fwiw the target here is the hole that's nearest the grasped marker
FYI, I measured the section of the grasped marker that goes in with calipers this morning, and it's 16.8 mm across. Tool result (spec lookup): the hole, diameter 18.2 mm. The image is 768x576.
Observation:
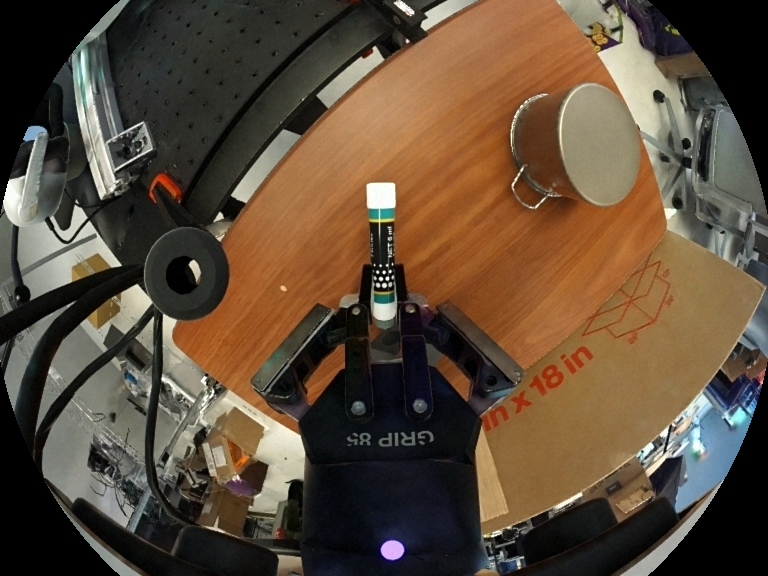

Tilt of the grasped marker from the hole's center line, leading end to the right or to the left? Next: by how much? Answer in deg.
Left, 21°

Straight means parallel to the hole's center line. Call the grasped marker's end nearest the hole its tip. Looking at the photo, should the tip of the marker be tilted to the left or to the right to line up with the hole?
To the right.

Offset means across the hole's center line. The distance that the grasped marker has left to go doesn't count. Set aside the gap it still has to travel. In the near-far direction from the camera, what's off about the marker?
It's too near the camera.

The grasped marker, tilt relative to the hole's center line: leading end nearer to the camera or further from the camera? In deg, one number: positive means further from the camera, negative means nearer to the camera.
-1

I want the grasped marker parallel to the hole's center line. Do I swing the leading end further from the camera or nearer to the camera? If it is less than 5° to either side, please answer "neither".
neither

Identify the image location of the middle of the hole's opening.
(392, 337)

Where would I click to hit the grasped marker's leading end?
(384, 329)

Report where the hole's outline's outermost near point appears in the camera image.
(395, 343)

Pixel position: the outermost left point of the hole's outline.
(382, 342)

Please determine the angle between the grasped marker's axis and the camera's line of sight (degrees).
61°

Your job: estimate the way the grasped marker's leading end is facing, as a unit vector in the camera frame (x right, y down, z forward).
[0.03, 0.94, 0.35]

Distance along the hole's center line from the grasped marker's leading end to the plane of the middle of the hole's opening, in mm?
18 mm

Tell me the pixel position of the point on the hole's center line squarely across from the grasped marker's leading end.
(384, 320)

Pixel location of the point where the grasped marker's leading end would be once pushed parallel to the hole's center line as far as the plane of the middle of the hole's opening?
(393, 347)
